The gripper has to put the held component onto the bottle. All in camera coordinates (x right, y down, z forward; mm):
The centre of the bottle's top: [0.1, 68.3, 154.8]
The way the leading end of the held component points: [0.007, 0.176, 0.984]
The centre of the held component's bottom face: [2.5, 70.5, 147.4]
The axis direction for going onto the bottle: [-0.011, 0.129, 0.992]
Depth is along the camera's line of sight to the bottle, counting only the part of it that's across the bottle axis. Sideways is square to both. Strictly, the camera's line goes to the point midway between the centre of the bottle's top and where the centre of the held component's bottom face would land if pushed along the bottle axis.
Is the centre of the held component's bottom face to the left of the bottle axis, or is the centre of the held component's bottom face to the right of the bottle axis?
Right
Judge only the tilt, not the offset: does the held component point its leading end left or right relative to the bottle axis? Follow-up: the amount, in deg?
1 degree right
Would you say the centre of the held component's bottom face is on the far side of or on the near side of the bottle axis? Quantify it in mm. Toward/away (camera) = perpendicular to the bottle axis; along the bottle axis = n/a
3.3 mm to the far side
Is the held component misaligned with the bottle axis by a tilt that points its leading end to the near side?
No
